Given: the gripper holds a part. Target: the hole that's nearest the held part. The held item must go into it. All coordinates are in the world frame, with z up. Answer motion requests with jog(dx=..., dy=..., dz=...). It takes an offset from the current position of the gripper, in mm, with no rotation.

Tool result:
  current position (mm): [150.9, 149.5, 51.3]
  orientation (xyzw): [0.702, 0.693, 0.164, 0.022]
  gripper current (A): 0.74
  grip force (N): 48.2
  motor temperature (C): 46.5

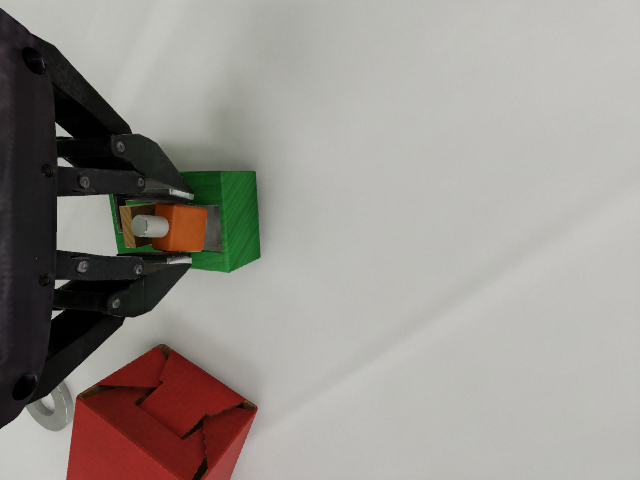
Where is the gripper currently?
[150.9, 149.5, 51.3]
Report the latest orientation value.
[0.702, 0.693, 0.164, 0.022]
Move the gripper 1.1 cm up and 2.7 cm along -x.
jog(dx=-27.0, dy=0.0, dz=11.0)
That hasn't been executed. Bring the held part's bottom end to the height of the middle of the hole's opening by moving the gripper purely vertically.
jog(dx=0.0, dy=0.0, dz=-3.8)
